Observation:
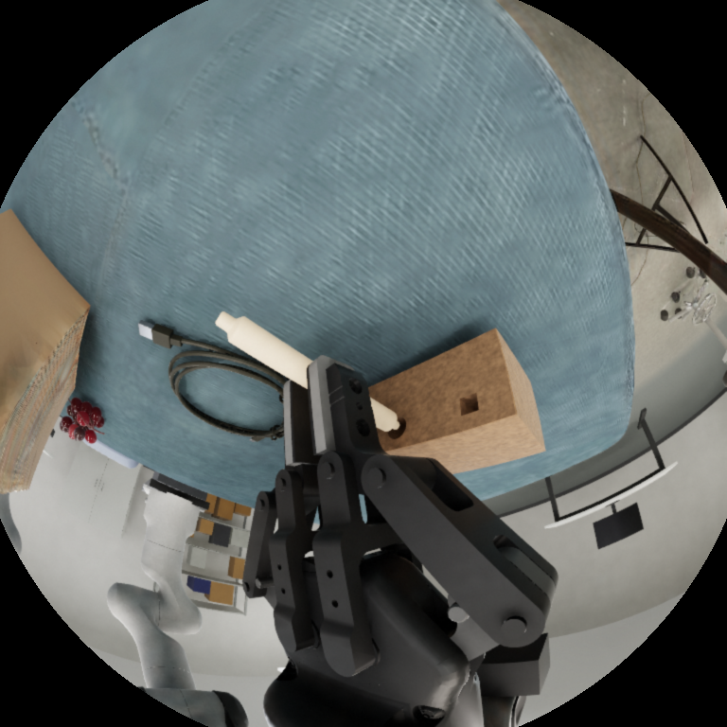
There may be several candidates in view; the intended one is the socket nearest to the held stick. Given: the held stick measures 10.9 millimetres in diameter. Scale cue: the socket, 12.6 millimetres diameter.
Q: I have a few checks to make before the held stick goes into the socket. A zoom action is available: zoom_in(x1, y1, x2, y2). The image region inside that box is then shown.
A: zoom_in(320, 390, 420, 490)
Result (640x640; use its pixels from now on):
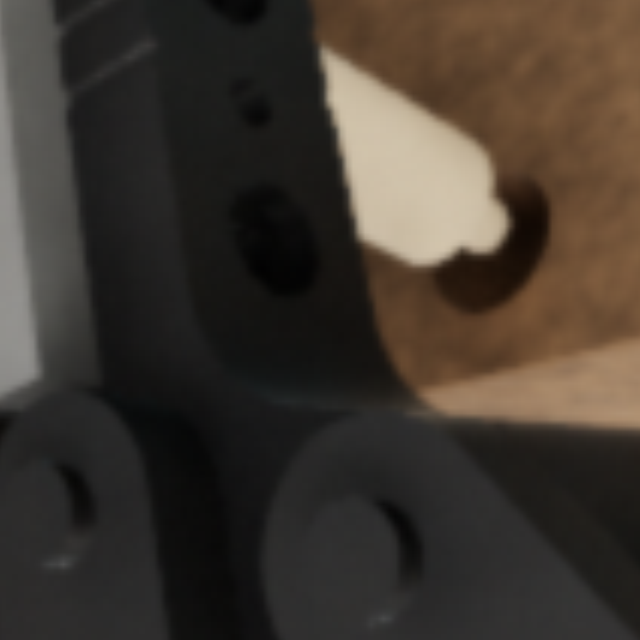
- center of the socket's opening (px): (489, 241)
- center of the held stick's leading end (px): (491, 230)
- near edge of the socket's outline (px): (537, 267)
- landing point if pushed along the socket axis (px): (505, 237)
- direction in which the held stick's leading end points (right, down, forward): [0.70, 0.50, 0.51]
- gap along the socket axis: 1.8 mm
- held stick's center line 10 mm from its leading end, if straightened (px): (410, 186)
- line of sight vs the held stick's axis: 46°
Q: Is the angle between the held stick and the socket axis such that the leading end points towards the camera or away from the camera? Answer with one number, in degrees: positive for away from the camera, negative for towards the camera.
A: 0
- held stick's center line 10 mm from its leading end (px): (411, 185)
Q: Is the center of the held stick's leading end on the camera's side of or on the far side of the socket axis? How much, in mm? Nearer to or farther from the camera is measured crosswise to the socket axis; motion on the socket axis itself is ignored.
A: 1.4 mm to the camera's side
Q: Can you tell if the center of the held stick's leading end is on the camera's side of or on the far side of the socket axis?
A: camera's side
